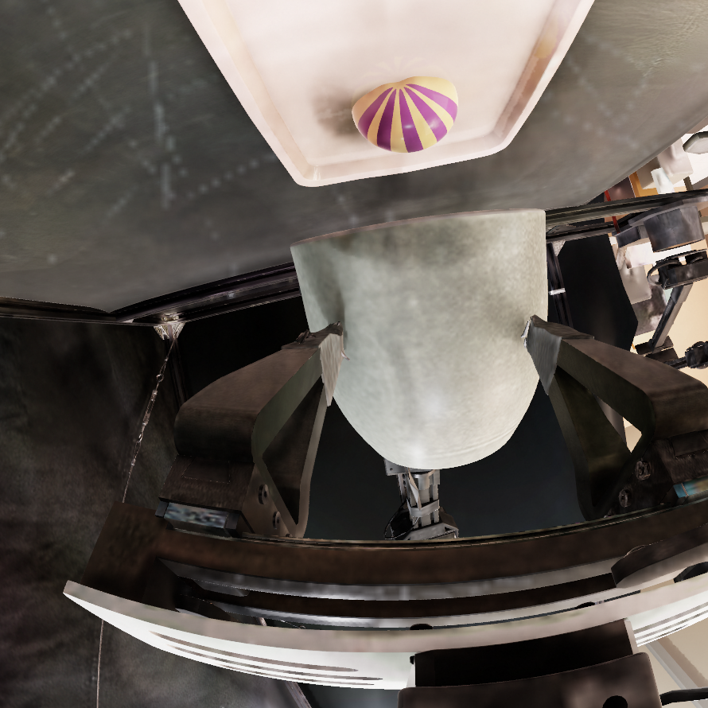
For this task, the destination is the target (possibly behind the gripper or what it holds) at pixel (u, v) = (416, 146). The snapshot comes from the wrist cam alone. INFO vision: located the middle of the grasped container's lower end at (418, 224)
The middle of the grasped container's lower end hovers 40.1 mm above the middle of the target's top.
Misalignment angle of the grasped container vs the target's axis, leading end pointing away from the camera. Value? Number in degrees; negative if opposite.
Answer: -12
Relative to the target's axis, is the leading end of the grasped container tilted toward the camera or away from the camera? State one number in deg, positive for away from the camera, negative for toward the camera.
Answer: -12
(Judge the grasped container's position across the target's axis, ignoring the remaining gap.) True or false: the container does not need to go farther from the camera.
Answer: True
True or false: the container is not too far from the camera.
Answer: False
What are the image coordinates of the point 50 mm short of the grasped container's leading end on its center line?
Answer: (431, 323)
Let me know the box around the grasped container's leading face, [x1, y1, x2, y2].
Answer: [291, 206, 543, 242]
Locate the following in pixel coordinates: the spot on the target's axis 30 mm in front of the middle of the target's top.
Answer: (429, 200)
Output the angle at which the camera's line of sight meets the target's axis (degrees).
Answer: 64°
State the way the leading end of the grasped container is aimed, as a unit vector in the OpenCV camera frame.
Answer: [-0.13, -0.98, -0.14]
